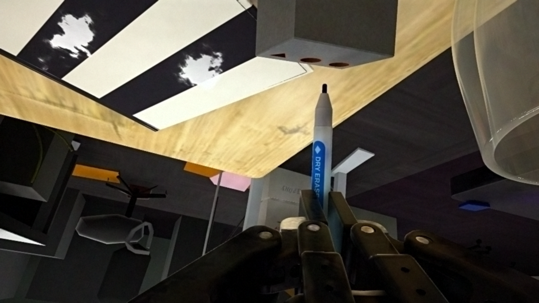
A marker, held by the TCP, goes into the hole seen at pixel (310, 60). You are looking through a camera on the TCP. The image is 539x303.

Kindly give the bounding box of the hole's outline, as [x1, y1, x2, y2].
[300, 57, 321, 62]
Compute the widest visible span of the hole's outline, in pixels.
21
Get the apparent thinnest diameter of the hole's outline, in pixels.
5
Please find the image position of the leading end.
[324, 83]
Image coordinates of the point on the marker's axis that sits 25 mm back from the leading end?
[323, 132]
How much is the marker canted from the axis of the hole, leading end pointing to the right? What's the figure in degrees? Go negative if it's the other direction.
-1
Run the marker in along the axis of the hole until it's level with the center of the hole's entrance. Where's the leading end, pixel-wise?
[326, 60]
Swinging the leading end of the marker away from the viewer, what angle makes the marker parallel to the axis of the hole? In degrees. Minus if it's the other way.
-5
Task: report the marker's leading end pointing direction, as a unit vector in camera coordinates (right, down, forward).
[0.04, -1.00, 0.02]
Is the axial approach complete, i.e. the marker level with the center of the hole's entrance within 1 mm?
No
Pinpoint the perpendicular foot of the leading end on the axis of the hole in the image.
[309, 83]
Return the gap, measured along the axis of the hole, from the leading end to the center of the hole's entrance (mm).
11.7
